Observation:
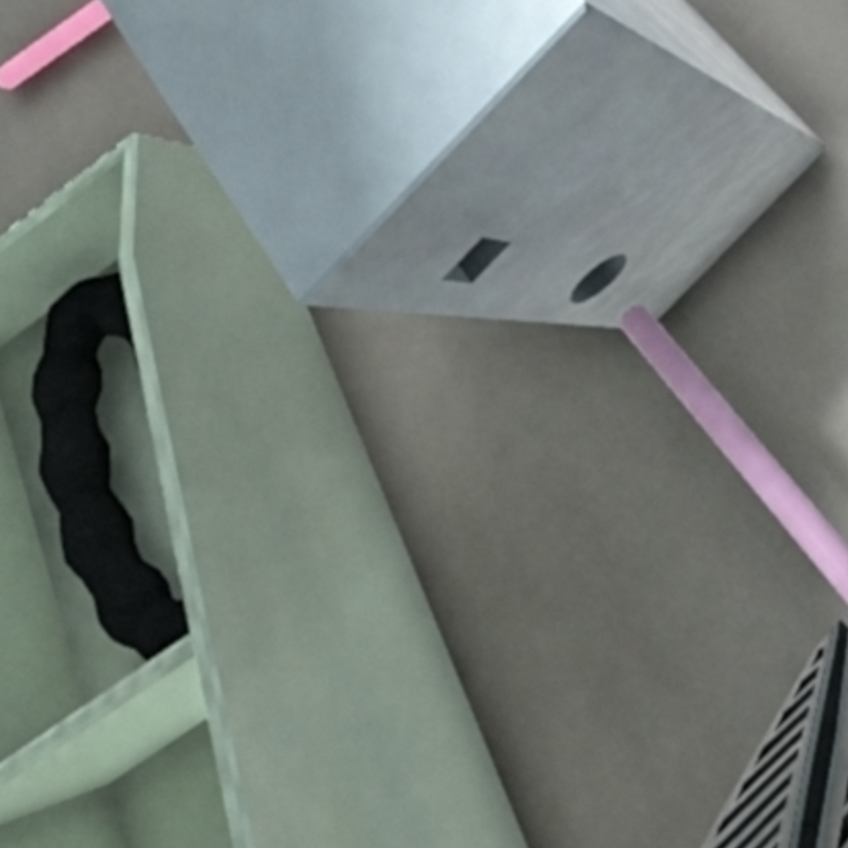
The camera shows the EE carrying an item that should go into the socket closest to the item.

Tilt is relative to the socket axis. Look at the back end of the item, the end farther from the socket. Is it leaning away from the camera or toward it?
Toward it
